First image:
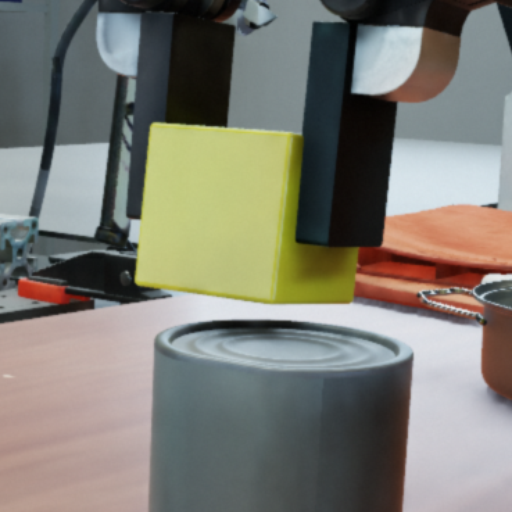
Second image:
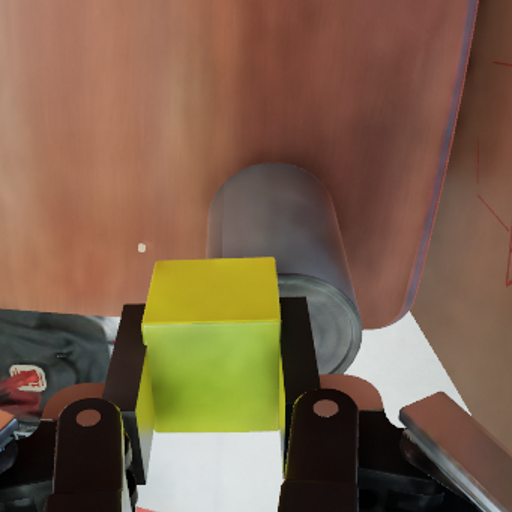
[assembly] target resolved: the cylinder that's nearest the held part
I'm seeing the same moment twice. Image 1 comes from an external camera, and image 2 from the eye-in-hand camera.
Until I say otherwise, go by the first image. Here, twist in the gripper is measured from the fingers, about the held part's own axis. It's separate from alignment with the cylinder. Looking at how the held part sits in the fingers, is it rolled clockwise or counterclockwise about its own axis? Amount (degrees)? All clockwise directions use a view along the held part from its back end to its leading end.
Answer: 0°

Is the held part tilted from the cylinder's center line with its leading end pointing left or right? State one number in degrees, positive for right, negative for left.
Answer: -3

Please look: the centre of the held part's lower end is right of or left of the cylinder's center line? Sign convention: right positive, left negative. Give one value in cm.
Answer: -0.70

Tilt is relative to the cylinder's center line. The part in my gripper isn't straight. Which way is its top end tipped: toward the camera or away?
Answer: Away from the camera.

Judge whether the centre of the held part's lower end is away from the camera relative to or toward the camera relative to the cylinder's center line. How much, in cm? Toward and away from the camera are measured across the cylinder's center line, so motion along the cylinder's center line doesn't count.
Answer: away, 2.05 cm

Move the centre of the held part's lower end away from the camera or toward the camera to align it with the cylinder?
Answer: toward

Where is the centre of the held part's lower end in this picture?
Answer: (245, 294)

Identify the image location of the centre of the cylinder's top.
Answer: (283, 347)

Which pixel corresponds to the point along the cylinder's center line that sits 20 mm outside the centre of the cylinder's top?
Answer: (289, 228)

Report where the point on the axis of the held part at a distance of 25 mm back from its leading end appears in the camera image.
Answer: (259, 156)

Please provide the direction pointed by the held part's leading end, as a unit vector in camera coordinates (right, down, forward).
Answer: [-0.10, 0.99, 0.07]

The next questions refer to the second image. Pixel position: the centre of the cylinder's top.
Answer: (282, 339)

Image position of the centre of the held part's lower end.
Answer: (217, 311)

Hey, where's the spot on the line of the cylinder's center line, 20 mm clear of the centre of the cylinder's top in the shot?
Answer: (286, 392)

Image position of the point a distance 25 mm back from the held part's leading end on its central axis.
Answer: (214, 371)

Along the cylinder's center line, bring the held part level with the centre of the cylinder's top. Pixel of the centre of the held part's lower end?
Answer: (218, 298)

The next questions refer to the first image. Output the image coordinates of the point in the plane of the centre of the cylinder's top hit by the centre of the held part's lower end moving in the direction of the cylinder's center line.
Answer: (244, 323)

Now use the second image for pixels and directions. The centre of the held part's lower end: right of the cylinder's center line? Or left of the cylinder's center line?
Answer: left

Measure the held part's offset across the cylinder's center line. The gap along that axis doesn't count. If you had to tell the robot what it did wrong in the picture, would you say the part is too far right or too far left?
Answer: I'd say it's too far left.
